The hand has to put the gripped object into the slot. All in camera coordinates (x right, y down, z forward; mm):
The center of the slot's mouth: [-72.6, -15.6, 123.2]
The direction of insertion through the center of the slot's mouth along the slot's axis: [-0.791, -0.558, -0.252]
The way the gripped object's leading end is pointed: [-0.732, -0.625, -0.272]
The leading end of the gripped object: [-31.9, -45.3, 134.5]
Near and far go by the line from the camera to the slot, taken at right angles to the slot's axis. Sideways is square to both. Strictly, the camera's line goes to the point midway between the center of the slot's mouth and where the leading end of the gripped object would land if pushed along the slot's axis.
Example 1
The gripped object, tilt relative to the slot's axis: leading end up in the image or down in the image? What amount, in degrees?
up, 5°
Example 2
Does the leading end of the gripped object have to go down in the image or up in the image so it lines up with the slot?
down
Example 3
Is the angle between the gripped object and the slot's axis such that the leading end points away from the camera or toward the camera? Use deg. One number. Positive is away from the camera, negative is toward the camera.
-1
